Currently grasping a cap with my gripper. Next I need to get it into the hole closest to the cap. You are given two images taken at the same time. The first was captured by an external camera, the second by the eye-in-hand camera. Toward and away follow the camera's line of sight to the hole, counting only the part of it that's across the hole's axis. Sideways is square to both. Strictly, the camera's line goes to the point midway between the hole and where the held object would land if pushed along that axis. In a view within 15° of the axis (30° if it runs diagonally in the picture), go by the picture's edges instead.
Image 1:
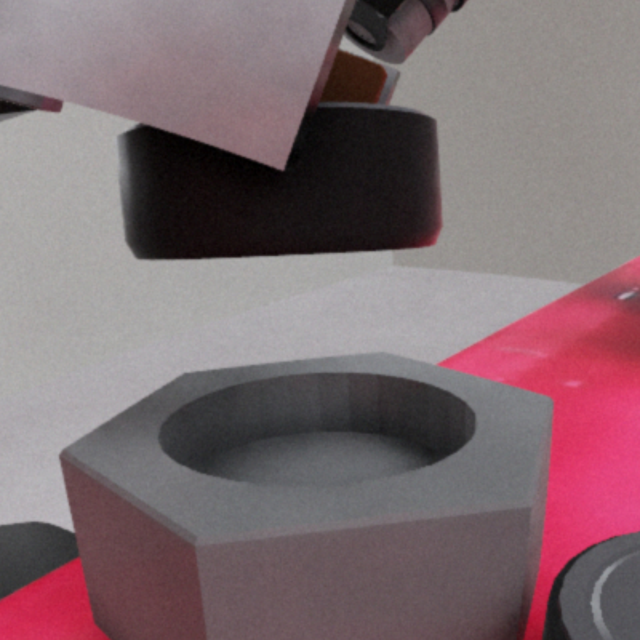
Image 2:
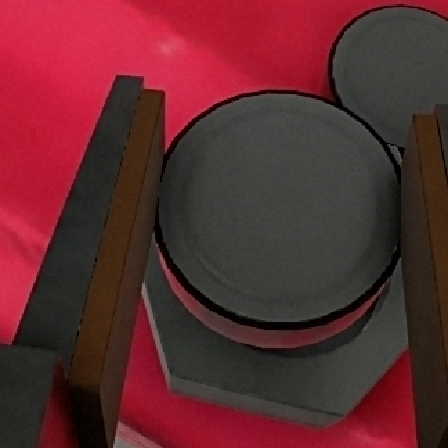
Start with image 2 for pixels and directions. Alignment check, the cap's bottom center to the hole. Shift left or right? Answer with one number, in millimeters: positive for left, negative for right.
-3.4
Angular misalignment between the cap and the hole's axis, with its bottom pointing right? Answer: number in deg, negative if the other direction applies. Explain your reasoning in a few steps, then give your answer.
Bottom at [276, 236]
10 mm back along its center line: [279, 212]
If it were straight, that would be at [285, 214]
The difference has a component of 5.7 px left
At about 7.31 px/mm, that's 5.7 / 7.31 = 0.8 mm
Its top leans asin(0.8 / 10) = 5° that way, so its bottom points right
Answer: 5
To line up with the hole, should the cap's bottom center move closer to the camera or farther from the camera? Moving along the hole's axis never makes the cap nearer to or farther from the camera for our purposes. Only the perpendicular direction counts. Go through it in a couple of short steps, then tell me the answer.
Image 2: bottom at [276, 236], hole at [291, 254]
Image 1: bottom at [284, 246], hole at [316, 418]
Let g be the gap along the axis, d the offset away from image 2's camera, and s the offset to the right in image 2
s ≈ -3.4 mm
In image 2 it looks 1.4 mm out along the axis: 0.31 g + 0.95 d + 0.04 s = 1.4
In image 1 it looks 19.3 mm out along the axis: 0.94 g - 0.18 d - 0.29 s = 19.3
Solving: g = 18.6 mm, d = -4.5 mm
Answer: farther
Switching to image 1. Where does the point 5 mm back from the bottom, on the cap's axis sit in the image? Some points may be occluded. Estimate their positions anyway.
[281, 201]
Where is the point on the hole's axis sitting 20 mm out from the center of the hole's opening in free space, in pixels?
[302, 238]
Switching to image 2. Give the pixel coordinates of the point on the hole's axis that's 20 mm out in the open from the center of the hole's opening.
[310, 217]
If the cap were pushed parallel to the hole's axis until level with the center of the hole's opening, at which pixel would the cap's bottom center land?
[262, 269]
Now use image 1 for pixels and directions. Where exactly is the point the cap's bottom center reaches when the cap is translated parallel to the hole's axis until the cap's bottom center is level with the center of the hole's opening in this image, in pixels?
[299, 403]
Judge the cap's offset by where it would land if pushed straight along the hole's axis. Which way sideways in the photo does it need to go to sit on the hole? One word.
right
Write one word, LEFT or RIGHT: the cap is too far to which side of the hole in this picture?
LEFT
